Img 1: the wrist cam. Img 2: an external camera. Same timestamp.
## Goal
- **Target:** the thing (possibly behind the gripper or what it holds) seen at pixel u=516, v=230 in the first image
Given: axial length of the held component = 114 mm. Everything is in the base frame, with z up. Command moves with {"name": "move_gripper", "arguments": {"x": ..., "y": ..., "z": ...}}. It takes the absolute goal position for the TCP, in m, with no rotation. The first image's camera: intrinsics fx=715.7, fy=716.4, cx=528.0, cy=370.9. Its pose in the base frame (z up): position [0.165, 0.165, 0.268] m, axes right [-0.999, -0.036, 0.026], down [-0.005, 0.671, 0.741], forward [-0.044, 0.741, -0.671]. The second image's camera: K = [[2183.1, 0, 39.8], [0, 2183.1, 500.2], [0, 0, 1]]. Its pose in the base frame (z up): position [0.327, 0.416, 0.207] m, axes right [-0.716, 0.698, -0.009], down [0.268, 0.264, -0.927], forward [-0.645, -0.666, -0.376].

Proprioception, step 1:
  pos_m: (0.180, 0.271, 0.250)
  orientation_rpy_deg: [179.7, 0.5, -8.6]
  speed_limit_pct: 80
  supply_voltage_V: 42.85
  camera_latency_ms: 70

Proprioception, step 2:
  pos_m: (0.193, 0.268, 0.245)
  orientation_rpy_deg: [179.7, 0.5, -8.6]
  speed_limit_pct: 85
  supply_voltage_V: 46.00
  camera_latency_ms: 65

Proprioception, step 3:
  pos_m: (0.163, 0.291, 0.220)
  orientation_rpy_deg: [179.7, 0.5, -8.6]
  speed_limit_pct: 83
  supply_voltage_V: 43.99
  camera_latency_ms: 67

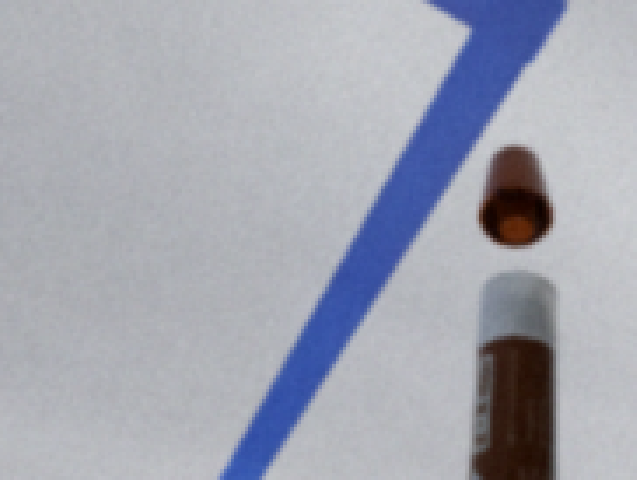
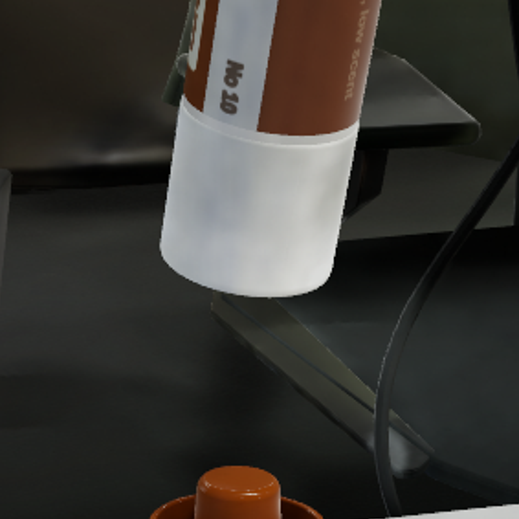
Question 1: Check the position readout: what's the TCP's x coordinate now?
0.163

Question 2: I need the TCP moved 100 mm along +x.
{"name": "move_gripper", "arguments": {"x": 0.263, "y": 0.291, "z": 0.220}}

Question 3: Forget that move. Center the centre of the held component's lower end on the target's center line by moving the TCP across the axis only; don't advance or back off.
{"name": "move_gripper", "arguments": {"x": 0.163, "y": 0.291, "z": 0.220}}
